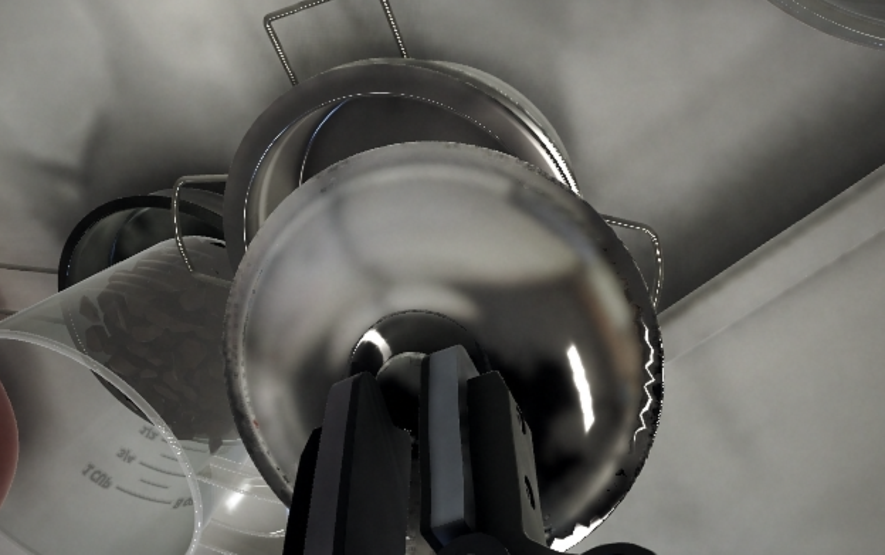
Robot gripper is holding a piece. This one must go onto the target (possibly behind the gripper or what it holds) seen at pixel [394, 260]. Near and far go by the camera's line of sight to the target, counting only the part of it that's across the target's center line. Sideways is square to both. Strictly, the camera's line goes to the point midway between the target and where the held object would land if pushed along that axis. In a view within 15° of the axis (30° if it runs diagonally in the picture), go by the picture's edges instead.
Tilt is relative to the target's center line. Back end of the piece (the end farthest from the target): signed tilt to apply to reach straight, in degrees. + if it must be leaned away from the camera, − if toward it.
17°

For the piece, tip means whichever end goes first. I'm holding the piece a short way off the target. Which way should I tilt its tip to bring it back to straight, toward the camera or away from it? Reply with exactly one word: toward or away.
toward

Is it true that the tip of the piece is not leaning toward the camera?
Yes

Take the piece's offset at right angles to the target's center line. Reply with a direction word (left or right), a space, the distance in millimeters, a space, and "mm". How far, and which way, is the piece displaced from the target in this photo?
right 20.4 mm

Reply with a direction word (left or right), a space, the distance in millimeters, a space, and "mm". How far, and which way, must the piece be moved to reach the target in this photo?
left 20.4 mm
